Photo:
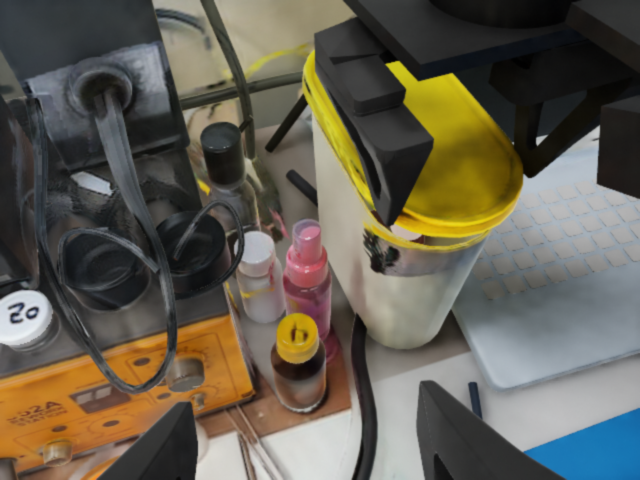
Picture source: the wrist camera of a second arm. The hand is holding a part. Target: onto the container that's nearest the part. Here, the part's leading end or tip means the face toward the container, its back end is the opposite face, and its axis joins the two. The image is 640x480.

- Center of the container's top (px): (400, 147)
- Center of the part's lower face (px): (402, 126)
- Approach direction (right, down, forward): [0.00, 0.59, 0.81]
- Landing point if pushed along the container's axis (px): (397, 156)

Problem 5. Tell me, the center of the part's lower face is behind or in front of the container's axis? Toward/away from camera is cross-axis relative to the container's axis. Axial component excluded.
In front

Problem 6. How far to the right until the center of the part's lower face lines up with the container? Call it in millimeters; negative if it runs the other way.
0.9

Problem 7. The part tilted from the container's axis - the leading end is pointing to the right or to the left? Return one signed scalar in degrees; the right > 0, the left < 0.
-0.9
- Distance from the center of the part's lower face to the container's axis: 8.4 mm
